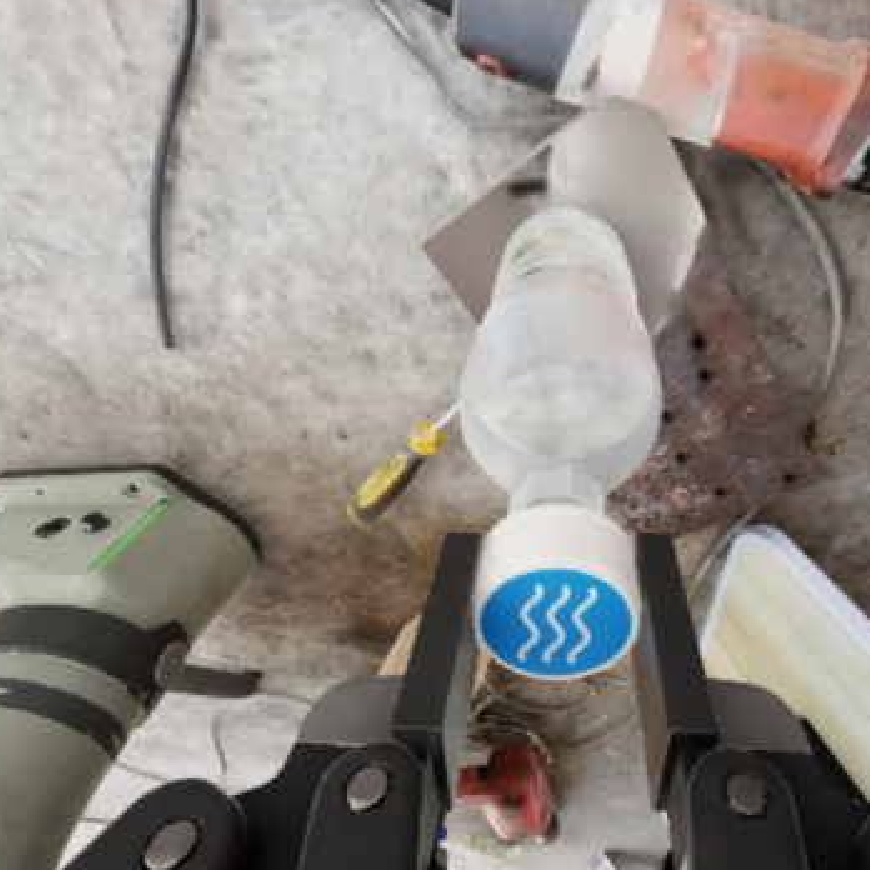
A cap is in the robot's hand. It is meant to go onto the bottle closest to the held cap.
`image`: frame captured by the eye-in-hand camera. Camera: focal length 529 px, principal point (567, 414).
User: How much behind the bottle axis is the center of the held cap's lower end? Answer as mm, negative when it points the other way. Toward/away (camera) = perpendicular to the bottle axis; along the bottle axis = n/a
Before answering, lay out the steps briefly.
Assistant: Leading end at (557, 568), bottle at (557, 528)
Gap along the axis ≈ 27.6 mm
Pushed straight on, it lands at (559, 477)
Its miss has a component of 50.0 px toward the viewer
Scale that way ≈ 2.96 px/mm
Offset = 50.0 / 2.96 = 16.9 mm
Answer: -16.9
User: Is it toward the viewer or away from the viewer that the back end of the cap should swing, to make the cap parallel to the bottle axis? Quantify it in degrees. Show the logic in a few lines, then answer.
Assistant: Leading end at (557, 568)
10 mm back along its center line: (557, 607)
If it were straight, that would be at (557, 611)
The difference has a component of 3.8 px toward the viewer
At about 3.47 px/mm, that's 3.8 / 3.47 = 1.1 mm
Its back end leans asin(1.1 / 10) = 6° that way, so its leading end points away from the viewer
Answer: 6° away
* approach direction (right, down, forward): [0.00, -0.55, 0.83]
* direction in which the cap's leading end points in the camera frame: [0.00, -0.46, 0.89]
